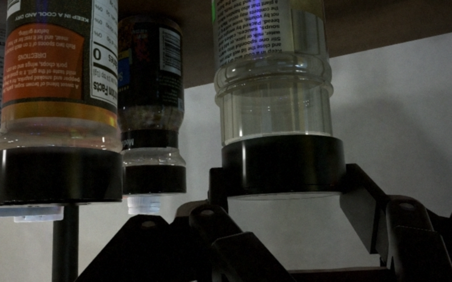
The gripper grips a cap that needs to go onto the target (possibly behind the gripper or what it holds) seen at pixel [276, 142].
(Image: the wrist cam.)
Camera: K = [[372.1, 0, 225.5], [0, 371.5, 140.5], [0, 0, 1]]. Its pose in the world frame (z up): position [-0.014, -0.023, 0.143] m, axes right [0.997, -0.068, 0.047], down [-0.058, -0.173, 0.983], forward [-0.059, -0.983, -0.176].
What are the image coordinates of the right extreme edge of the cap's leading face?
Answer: x=342, y=143
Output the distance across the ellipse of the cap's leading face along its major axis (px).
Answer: 122
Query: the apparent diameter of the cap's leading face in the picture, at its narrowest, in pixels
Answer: 22
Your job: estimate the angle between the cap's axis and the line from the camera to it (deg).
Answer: 80
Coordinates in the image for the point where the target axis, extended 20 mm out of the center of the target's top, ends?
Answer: x=279, y=185
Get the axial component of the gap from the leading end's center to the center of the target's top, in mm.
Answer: 3.0
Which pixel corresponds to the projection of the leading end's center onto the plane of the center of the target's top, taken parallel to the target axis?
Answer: x=280, y=141
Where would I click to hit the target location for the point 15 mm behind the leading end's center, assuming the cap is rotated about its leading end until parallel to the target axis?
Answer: x=283, y=180
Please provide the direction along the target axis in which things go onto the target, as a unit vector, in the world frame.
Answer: [0.00, 0.00, -1.00]
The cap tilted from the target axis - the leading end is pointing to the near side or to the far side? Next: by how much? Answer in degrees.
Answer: 2° to the far side
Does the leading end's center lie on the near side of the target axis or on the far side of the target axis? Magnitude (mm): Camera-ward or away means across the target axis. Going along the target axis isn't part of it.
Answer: Unclear from this view: somewhere between 5.0 mm to the near side and 7.0 mm to the far side. I'd look again from closer, or from another side.
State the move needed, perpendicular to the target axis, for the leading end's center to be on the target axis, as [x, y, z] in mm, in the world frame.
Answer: [-1.8, -2.4, 0.0]
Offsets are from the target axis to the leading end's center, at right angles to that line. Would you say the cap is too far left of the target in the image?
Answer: No
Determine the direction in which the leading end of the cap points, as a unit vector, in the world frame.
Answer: [0.01, -0.03, -1.00]
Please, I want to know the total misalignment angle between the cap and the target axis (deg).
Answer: 2
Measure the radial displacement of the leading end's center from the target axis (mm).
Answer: 2.9
